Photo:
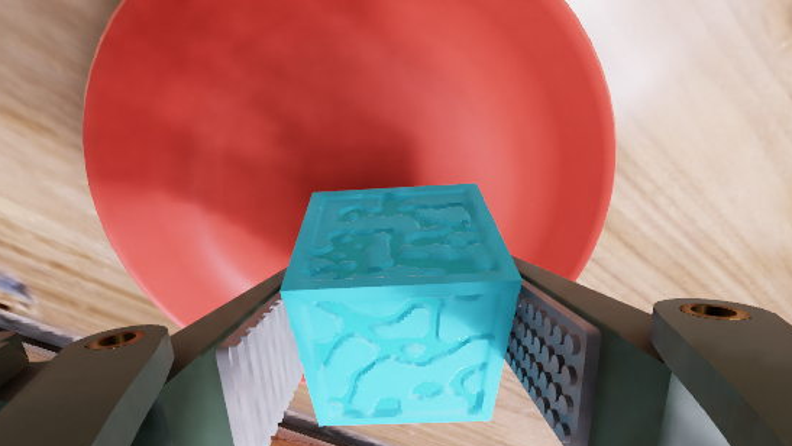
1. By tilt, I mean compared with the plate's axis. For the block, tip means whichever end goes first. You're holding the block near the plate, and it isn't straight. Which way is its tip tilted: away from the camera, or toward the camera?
away
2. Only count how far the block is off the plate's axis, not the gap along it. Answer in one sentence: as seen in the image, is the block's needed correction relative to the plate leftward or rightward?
Its needed correction is leftward.
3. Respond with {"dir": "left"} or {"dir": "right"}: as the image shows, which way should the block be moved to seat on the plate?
{"dir": "left"}
